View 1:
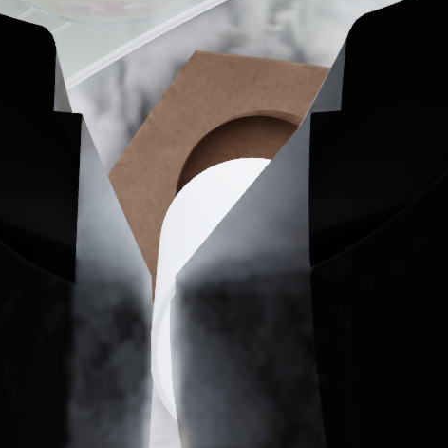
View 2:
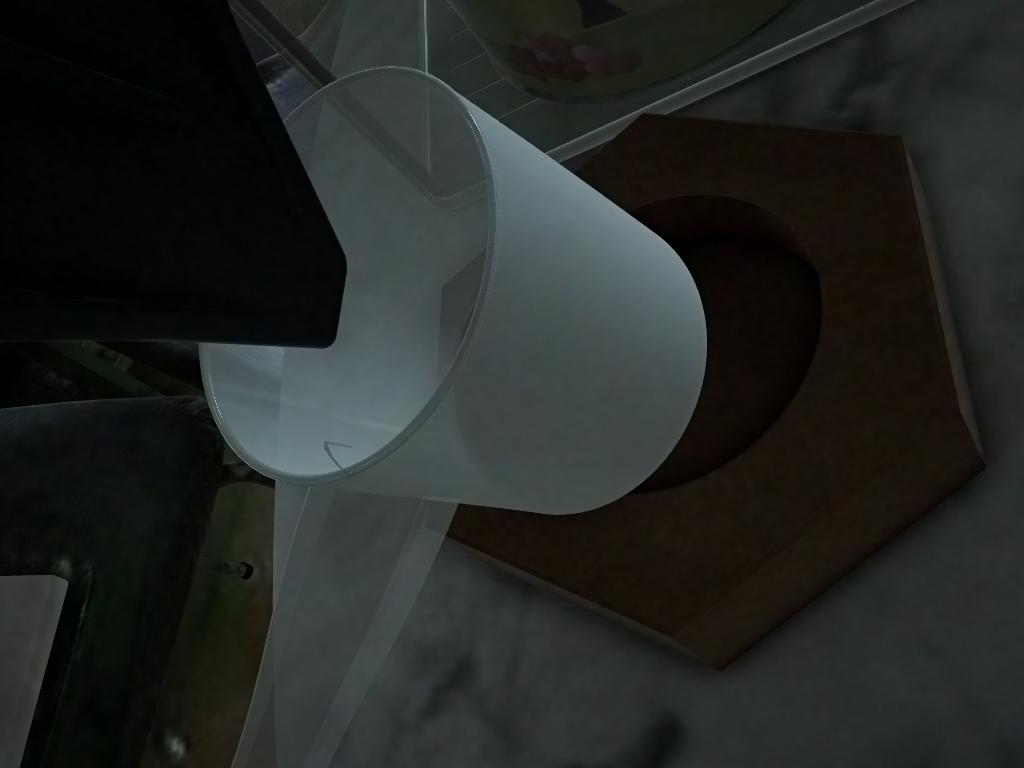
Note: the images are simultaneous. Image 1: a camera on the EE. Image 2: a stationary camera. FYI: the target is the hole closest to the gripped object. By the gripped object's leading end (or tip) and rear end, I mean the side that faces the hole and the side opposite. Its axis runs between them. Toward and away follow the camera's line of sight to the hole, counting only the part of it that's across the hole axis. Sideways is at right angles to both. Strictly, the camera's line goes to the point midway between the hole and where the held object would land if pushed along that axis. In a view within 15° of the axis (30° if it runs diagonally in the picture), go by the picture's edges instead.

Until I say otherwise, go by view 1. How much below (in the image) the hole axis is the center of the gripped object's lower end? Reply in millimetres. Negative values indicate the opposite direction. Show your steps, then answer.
Leading end at (247, 242), hole at (268, 204)
Gap along the axis ≈ 6.2 mm
Pushed straight in, it lands at (243, 239)
Its miss has a component of 34.6 px down in the image
Scale that way ≈ 3.81 px/mm
Offset = 34.6 / 3.81 = 9.1 mm
Final answer: 9.1

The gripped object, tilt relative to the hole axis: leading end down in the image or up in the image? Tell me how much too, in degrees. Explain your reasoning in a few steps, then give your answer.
Leading end at (247, 242)
10 mm back along its center line: (254, 258)
If it were straight, that would be at (254, 247)
The difference has a component of 11.0 px down in the image
At about 4.31 px/mm, that's 11.0 / 4.31 = 2.6 mm
Its rear end leans asin(2.6 / 10) = 15° that way, so its leading end points up in the image
Final answer: 15° up
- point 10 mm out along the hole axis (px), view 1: (277, 206)
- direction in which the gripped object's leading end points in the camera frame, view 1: [-0.12, -0.37, 0.92]
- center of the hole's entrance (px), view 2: (653, 336)
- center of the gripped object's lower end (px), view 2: (574, 364)
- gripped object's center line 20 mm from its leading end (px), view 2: (489, 331)
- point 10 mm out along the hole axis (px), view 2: (624, 302)
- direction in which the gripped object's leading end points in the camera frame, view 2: [0.59, 0.20, 0.78]
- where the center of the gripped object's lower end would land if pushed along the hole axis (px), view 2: (593, 383)

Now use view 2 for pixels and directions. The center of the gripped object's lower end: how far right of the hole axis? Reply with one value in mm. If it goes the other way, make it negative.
-11.2

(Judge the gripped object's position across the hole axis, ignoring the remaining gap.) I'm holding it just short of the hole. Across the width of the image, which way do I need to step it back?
To the right.
